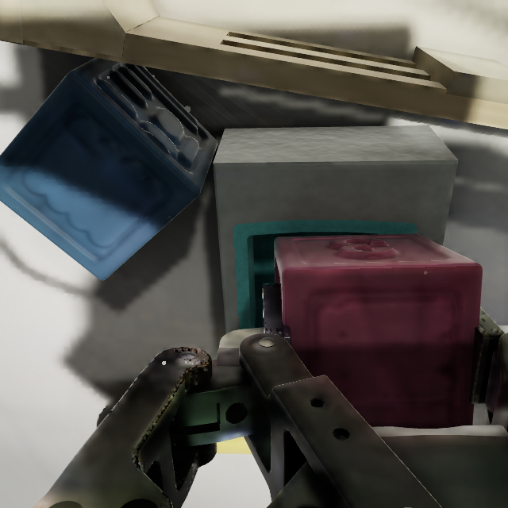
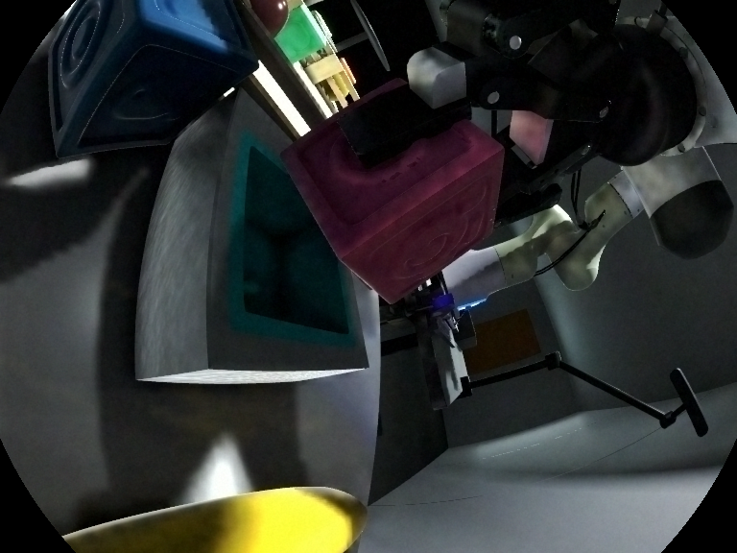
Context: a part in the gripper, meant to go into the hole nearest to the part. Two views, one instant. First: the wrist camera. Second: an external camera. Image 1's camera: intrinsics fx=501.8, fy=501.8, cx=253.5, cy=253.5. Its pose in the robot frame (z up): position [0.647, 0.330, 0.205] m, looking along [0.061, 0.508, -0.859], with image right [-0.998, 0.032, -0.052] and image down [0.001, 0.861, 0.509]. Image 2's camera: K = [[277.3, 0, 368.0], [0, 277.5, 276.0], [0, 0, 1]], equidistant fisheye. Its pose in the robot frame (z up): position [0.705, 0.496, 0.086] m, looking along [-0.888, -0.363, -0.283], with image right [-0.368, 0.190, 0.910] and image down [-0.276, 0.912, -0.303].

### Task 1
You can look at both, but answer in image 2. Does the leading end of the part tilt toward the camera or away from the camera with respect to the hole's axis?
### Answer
toward
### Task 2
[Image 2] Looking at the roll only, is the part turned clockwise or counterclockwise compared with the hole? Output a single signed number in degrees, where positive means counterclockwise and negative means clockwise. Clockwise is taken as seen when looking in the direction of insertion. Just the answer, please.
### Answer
0
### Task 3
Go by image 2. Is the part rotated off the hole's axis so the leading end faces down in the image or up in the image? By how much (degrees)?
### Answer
down, 14°
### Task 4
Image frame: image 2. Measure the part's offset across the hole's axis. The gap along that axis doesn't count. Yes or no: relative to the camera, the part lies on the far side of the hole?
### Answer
Yes
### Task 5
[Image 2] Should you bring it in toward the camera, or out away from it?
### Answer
In toward the camera
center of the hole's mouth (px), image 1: (321,297)
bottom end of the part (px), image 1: (345,304)
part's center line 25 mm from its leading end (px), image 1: (359,326)
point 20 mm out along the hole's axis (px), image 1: (324,329)
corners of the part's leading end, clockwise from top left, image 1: (273,236), (418,232), (413,368), (276,371)
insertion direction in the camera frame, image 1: [0.05, -0.51, 0.86]
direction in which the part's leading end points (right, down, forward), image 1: [0.00, -0.19, 0.98]
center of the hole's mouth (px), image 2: (301,245)
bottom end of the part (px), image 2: (336,233)
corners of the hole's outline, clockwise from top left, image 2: (251,141), (329,214), (349,335), (244,311)
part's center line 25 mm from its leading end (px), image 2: (392,194)
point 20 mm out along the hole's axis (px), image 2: (352,224)
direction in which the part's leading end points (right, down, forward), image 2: [-0.82, 0.57, 0.09]
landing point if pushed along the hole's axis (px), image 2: (312,243)
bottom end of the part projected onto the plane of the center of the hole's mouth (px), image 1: (342,288)
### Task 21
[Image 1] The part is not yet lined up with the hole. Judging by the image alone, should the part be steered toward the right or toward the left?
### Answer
Toward the left
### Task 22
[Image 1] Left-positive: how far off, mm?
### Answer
-8.8 mm
